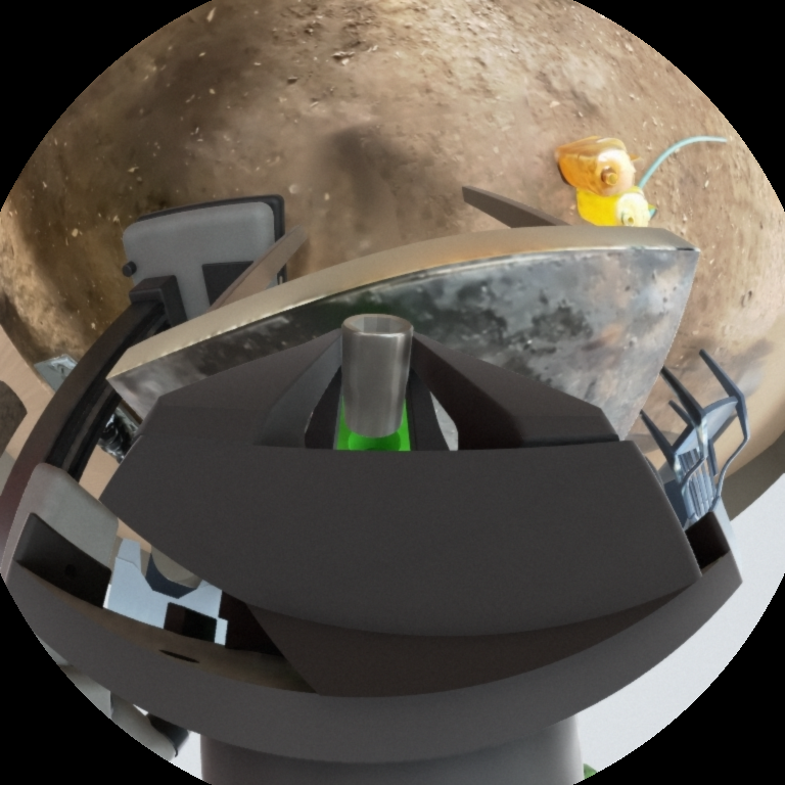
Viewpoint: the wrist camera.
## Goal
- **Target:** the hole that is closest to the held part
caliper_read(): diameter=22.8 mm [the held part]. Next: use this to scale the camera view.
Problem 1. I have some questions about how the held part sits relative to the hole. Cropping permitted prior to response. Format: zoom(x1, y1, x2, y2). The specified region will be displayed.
zoom(250, 320, 520, 590)
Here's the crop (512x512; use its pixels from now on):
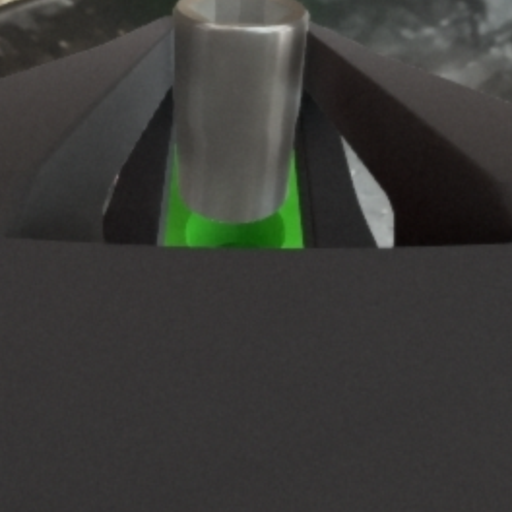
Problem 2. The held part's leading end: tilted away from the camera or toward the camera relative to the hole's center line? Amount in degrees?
toward, 15°
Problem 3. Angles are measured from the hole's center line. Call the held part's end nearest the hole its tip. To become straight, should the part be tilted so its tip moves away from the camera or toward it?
It should be tilted so its tip moves away from the camera.
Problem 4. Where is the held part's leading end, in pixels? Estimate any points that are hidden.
(232, 191)
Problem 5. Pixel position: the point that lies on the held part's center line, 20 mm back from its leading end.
(236, 101)
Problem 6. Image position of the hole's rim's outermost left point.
(185, 232)
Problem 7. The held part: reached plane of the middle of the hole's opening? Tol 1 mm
no
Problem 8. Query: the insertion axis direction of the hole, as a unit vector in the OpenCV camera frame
[-0.03, 0.70, 0.71]
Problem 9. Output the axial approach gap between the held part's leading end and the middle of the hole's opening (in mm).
25.3 mm
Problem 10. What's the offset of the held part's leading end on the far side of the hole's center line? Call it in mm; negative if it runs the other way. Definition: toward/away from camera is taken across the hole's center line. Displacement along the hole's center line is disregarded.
-8.1
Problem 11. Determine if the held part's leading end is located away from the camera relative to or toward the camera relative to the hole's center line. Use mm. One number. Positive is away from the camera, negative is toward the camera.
-8.1
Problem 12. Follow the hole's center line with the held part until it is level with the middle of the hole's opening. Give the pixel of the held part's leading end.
(235, 259)
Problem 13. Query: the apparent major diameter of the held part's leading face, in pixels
110 px
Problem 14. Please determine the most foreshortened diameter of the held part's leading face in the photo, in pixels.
65 px
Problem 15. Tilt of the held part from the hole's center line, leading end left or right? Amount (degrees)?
left, 3°
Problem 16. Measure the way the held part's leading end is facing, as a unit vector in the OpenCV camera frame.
[-0.07, 0.86, 0.51]
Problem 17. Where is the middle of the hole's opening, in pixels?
(235, 230)
